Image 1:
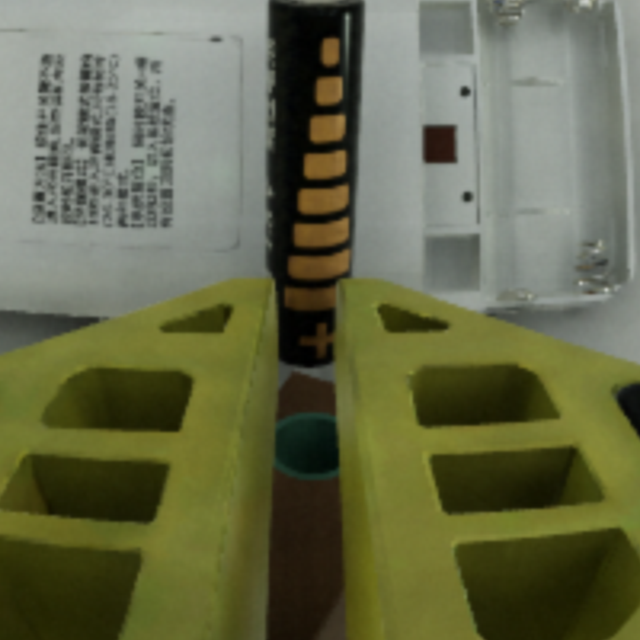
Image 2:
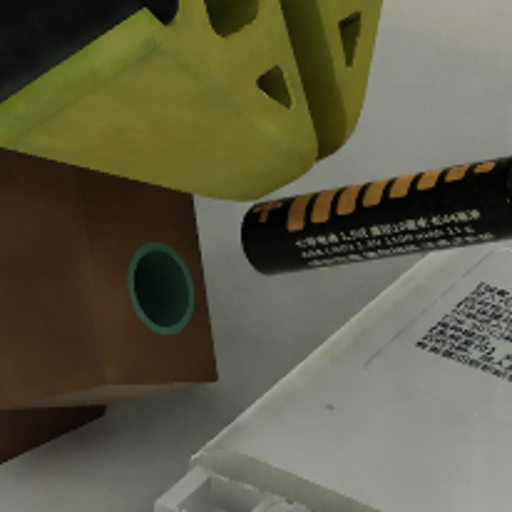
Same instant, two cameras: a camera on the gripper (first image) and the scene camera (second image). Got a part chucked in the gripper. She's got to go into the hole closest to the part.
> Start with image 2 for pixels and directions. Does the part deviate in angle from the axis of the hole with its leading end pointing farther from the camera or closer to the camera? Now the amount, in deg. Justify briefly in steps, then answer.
If it were straight, the part would be seen about 50° from end-on
It's seen about 50° from end-on
Its back end leans 50 - 50 = 0°
So: 0°
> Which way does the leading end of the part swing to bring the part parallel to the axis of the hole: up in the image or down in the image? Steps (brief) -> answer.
Leading end at (257, 240)
30 mm back along its center line: (437, 210)
If it were straight, that would be at (433, 194)
The difference has a component of 16.4 px down in the image
At about 7.97 px/mm, that's 16.4 / 7.97 = 2.1 mm
Its back end leans asin(2.1 / 30) = 4° that way, so its leading end points up in the image
So: Down
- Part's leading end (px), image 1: (307, 352)
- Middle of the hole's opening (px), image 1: (313, 445)
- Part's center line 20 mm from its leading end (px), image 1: (310, 208)
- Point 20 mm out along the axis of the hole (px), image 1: (314, 333)
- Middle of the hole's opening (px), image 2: (161, 288)
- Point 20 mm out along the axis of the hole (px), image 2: (266, 261)
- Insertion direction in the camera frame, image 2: [-0.65, 0.22, 0.72]
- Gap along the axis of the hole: 19.3 mm
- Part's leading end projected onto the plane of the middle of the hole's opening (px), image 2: (156, 267)
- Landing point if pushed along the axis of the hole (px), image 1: (306, 459)
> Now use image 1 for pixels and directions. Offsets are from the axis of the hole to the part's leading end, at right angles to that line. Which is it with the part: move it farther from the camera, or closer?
Move it farther from the camera, 2.9 mm.
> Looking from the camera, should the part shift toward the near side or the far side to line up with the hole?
Far side
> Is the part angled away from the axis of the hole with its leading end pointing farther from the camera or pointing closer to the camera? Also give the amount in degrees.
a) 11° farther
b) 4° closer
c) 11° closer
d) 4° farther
b
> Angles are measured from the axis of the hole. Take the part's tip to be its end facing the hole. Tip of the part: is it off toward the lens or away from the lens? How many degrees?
Toward the lens, 4°
